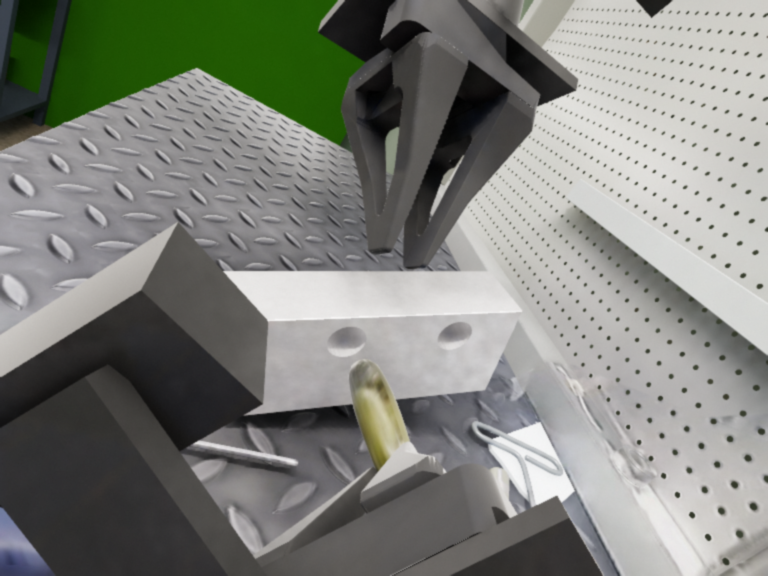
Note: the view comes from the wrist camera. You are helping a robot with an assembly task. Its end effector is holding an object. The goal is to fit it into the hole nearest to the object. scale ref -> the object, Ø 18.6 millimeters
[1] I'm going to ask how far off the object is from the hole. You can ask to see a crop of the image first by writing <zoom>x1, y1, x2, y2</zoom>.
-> <zoom>200, 280, 420, 500</zoom>
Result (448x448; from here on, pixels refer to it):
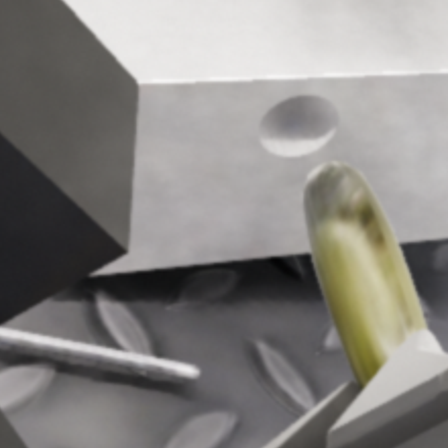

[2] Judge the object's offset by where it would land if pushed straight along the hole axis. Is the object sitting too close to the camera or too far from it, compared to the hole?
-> Too far

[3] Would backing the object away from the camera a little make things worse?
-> Yes

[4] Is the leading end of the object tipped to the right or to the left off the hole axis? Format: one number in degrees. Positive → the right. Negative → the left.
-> 0

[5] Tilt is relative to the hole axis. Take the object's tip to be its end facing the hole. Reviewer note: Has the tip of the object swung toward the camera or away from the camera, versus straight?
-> The tip has swung 9° toward the camera.

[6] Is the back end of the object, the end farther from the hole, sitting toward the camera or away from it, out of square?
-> Away from it
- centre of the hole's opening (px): [299, 126]
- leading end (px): [328, 174]
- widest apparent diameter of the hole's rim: 84 px
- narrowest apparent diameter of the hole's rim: 58 px
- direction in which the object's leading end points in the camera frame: [-0.32, -0.70, 0.64]
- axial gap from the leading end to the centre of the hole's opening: 12.6 mm
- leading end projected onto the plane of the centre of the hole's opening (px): [315, 136]
